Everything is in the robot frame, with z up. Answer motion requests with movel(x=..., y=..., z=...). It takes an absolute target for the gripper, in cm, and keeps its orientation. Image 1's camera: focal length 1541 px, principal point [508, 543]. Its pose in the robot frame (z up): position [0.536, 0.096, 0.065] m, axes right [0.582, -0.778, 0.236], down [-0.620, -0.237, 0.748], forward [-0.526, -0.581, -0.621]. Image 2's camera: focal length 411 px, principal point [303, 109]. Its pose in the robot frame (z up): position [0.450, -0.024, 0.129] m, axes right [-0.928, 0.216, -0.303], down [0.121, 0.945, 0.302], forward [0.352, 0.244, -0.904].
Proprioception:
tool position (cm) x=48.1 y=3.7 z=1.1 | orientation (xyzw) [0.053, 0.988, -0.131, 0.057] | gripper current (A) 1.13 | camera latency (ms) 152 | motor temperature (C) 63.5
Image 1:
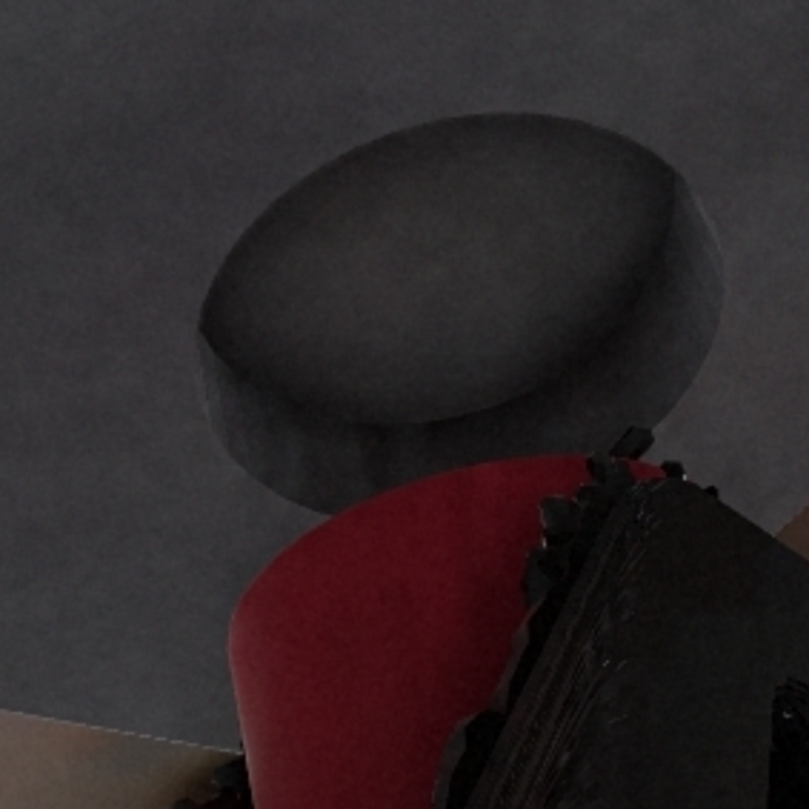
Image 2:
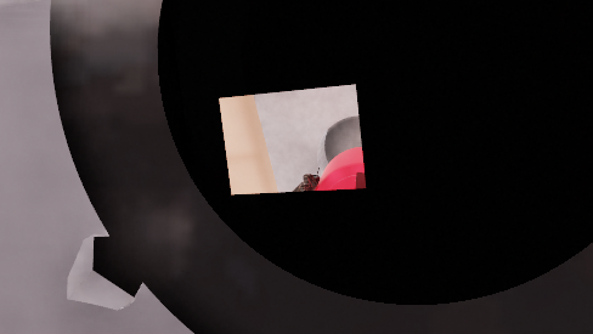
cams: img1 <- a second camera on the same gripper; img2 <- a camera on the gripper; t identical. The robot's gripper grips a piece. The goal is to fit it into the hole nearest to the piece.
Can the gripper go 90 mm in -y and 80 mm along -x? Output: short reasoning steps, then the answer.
Now at x=48.1 y=3.7 z=1.1
Move by x=-8.0 y=-9.0 z=0.0
x: 48.1 - 8.0 = 40.1
y: 3.7 - 9.0 = -5.3
z: 1.1 + 0.0 = 1.1
Answer: movel(x=40.1, y=-5.3, z=1.1)

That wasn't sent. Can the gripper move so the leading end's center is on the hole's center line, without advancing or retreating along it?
movel(x=48.5, y=3.5, z=1.1)
